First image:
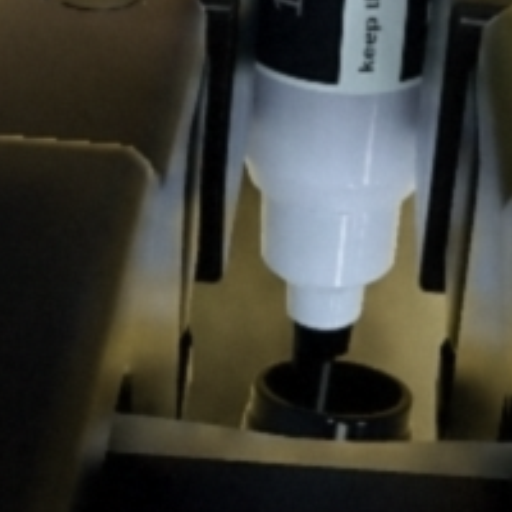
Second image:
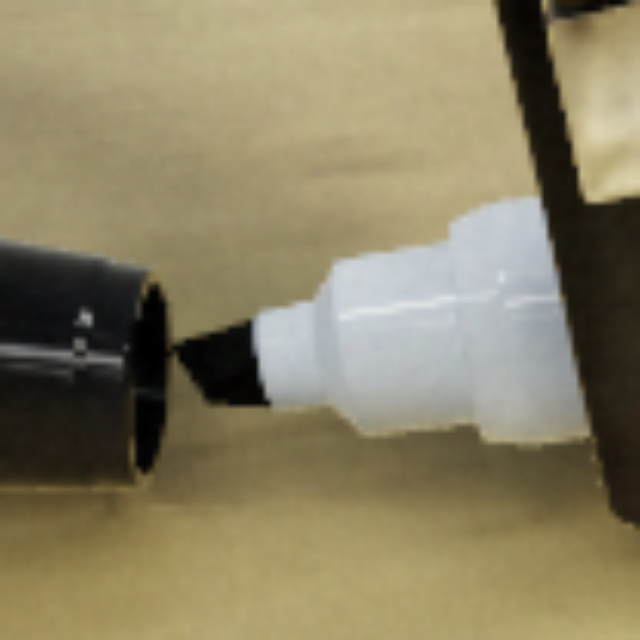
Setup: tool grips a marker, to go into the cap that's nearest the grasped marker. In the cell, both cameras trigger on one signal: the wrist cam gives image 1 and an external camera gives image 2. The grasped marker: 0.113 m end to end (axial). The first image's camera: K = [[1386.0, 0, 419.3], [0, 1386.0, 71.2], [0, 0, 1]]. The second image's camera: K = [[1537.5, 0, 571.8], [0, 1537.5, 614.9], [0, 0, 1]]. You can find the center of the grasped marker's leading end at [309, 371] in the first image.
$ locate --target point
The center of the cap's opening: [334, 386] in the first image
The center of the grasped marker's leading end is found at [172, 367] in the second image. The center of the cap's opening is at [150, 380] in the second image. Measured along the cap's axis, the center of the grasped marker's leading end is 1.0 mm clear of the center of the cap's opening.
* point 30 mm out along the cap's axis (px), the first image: [376, 72]
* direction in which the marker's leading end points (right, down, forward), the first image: [-0.09, 0.92, 0.38]
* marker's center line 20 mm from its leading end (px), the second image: [456, 325]
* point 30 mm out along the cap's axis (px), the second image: [587, 419]
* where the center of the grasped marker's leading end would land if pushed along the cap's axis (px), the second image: [158, 365]
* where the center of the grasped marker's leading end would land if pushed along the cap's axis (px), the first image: [308, 381]

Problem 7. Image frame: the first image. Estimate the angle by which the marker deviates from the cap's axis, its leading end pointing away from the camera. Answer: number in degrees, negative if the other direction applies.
14

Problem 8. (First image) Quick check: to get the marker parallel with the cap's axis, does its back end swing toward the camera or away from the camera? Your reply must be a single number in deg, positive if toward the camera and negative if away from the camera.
-14

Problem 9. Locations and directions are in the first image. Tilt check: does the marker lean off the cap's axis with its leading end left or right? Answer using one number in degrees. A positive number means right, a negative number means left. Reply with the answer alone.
3

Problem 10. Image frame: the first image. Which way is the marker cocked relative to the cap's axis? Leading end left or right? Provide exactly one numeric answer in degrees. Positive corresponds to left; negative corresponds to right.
-3

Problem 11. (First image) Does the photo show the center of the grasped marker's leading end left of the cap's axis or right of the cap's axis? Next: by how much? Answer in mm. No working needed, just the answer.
left, 2.4 mm

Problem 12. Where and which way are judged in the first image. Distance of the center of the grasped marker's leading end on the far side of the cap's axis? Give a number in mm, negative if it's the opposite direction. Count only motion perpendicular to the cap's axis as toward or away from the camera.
0.3

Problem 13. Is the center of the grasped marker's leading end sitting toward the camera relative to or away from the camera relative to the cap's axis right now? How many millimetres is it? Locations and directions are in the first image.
away, 0.3 mm
